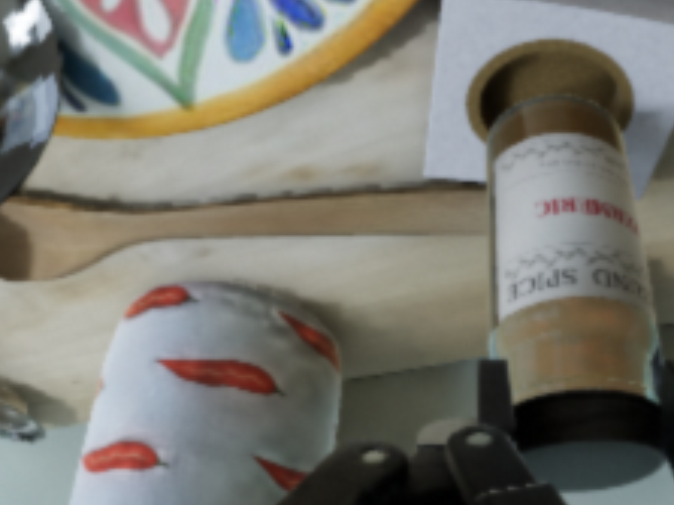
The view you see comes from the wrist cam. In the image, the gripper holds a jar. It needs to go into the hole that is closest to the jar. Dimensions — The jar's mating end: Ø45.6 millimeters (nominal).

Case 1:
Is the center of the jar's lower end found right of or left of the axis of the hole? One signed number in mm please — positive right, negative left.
0.1
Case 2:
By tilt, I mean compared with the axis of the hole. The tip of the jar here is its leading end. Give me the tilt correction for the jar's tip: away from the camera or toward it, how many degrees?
Away from the camera, 2°
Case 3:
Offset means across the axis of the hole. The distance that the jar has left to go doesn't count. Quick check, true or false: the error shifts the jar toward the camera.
False
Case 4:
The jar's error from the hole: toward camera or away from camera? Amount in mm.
Away from camera, 9.1 mm.
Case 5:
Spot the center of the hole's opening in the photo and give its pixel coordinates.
(550, 107)
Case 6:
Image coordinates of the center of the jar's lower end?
(553, 141)
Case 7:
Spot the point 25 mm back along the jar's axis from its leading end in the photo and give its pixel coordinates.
(559, 197)
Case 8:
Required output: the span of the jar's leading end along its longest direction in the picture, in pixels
133
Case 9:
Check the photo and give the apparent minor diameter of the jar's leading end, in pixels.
94
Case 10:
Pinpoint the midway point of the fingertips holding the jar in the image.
(582, 392)
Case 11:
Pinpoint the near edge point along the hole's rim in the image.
(544, 50)
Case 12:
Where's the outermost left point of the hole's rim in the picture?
(480, 113)
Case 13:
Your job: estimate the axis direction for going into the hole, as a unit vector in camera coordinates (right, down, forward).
[0.03, -0.86, 0.51]
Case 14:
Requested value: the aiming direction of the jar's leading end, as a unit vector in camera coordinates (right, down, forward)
[0.01, -0.87, 0.49]
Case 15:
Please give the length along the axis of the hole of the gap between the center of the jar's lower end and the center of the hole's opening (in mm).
7.3
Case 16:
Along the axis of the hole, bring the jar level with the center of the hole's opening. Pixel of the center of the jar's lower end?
(552, 127)
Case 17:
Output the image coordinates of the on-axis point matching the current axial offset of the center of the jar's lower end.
(551, 121)
